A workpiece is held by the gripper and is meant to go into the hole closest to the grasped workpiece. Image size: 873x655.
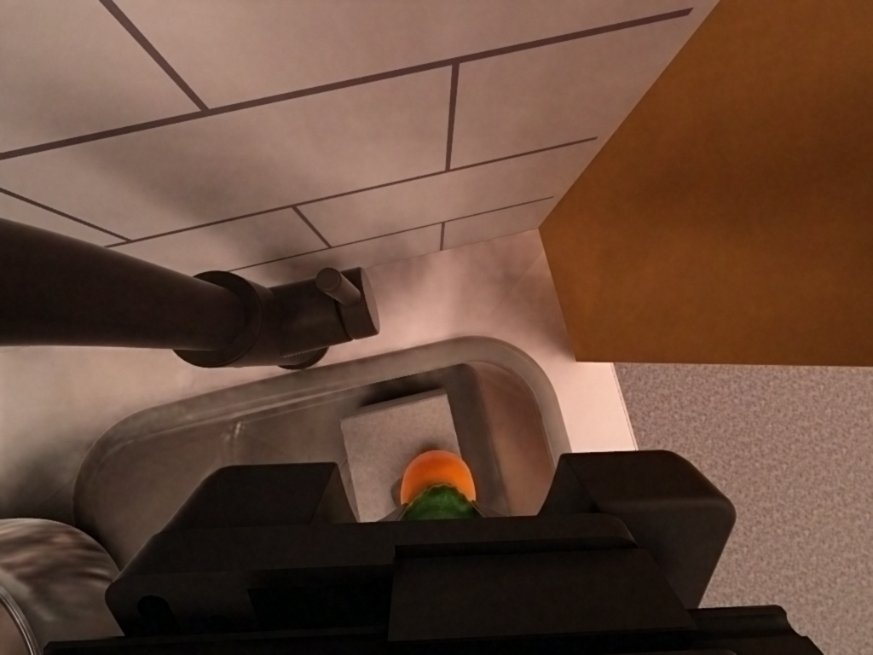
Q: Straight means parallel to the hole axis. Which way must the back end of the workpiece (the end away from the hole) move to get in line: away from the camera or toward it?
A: Toward it
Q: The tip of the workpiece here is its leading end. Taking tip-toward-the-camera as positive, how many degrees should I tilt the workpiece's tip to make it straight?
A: -3.0 degrees
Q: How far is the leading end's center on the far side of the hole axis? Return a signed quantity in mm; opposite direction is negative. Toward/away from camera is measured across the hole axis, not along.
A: -16.4
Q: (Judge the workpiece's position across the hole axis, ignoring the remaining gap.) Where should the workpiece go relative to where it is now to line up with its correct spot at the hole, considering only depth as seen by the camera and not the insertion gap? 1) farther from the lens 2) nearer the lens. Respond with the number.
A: 1
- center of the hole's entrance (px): (418, 507)
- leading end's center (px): (437, 484)
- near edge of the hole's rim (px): (420, 471)
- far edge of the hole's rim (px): (417, 543)
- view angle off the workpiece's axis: 23.4 deg
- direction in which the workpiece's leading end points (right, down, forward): [-0.01, 0.05, 1.00]
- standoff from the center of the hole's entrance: 10.1 mm
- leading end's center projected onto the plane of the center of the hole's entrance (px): (437, 477)
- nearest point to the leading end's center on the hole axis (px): (418, 515)
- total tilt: 3.0 deg
